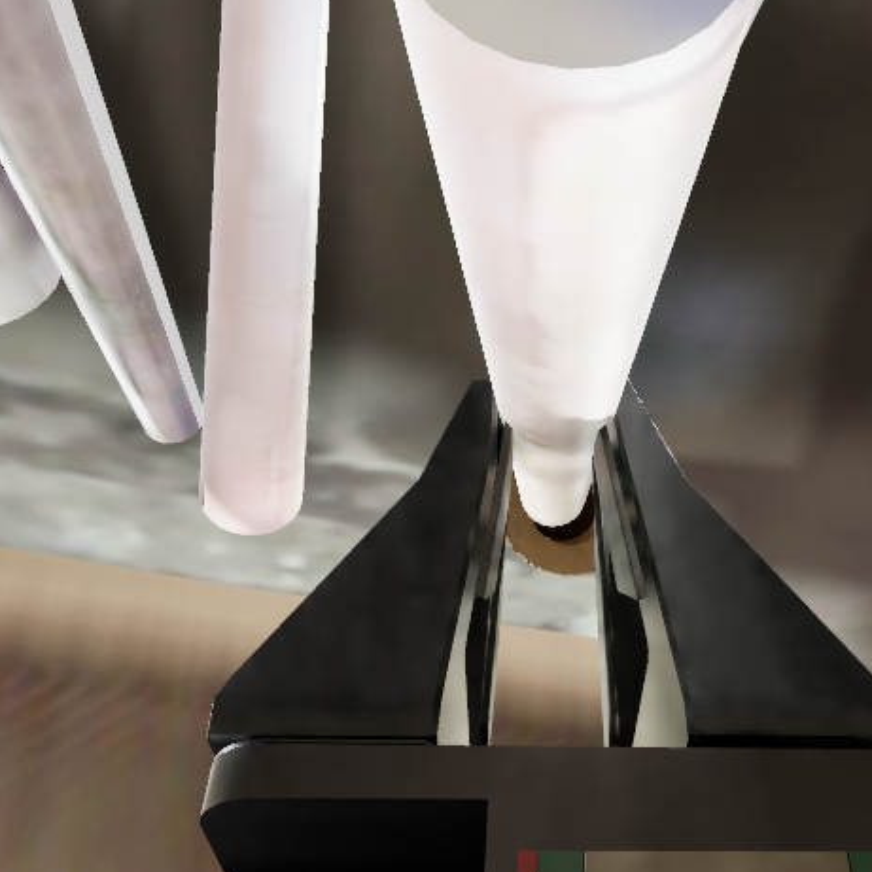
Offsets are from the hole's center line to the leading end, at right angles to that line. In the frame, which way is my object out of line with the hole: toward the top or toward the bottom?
top
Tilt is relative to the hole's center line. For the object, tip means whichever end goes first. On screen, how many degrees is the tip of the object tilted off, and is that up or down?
12°, down
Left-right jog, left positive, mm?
-4 mm
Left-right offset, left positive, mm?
4 mm
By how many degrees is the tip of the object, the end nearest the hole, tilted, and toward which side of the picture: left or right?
3° to the right
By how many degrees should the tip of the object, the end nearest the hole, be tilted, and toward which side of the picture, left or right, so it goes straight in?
3° to the left
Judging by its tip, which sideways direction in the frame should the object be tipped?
Left
